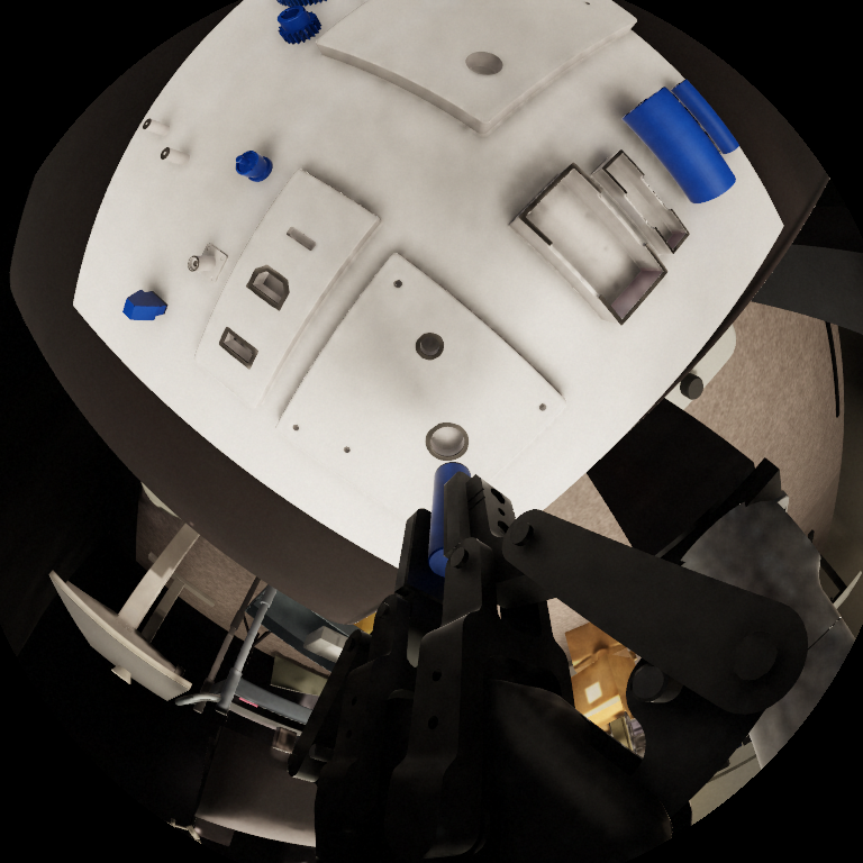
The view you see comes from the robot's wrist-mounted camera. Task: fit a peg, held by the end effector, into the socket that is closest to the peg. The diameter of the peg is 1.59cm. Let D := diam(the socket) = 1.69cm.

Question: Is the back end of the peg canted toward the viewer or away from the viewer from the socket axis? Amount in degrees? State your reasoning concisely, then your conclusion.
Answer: Leading end at (452, 476)
10 mm back along its center line: (452, 490)
If it were straight, that would be at (453, 490)
The difference has a component of 0.1 px away from the viewer
At about 1.99 px/mm, that's 0.1 / 1.99 = 0.1 mm
Its back end leans asin(0.1 / 10) = 1° that way, so its leading end points toward the viewer
Answer: away, 1°
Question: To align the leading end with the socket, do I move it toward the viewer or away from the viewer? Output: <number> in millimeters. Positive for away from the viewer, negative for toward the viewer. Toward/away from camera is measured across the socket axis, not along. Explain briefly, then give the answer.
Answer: Leading end at (452, 476), socket at (447, 442)
Gap along the axis ≈ 28.3 mm
Pushed straight in, it lands at (451, 446)
Its miss has a component of 4.0 px away from the viewer
Scale that way ≈ 1.75 px/mm
Offset = 4.0 / 1.75 = 2.3 mm
Answer: -2.3
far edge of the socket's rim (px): (448, 457)
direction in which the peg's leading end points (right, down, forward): [0.05, -0.44, 0.90]
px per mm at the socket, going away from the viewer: 1.8
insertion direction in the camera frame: [0.03, -0.43, 0.90]
